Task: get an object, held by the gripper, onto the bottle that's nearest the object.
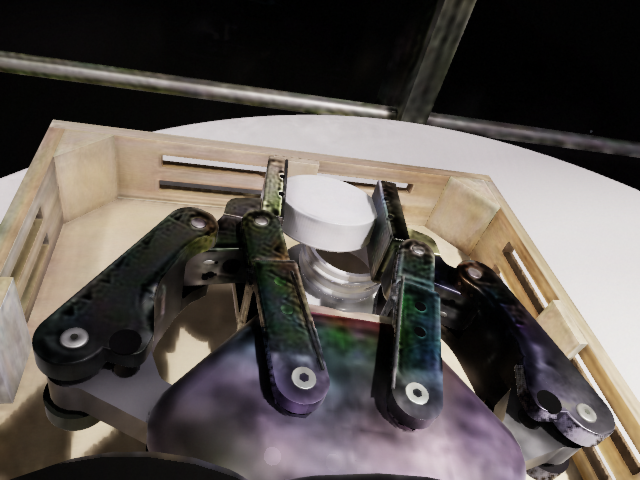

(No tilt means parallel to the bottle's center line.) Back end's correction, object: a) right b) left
a
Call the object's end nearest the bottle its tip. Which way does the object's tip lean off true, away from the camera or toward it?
Toward
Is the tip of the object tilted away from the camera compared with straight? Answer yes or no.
no
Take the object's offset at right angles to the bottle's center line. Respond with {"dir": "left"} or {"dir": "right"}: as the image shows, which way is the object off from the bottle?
{"dir": "left"}
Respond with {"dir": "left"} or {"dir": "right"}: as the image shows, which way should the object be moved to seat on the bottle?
{"dir": "right"}
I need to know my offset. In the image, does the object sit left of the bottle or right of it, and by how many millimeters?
Left of it, 13.1 mm
